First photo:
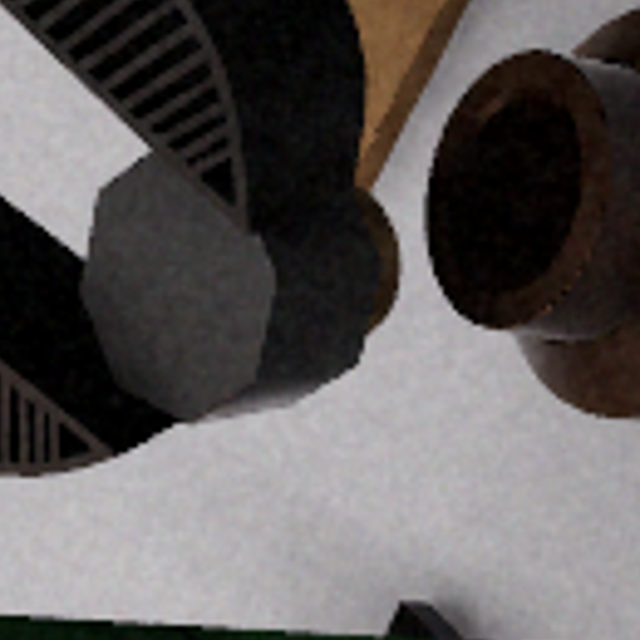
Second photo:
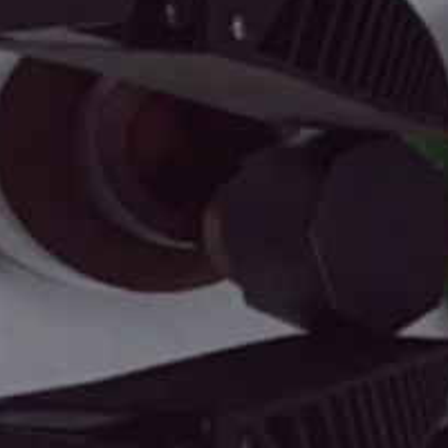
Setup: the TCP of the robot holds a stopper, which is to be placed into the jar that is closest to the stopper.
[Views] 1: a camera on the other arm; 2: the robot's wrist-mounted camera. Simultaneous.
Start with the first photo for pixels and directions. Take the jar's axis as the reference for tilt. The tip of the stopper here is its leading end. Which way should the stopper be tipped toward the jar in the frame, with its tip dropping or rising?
dropping

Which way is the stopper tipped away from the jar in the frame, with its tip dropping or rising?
rising

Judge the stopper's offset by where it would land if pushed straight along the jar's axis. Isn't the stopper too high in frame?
No

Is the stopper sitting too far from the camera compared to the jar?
Yes

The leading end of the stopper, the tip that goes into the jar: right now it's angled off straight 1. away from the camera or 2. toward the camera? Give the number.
1

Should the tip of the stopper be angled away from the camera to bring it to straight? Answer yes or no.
no
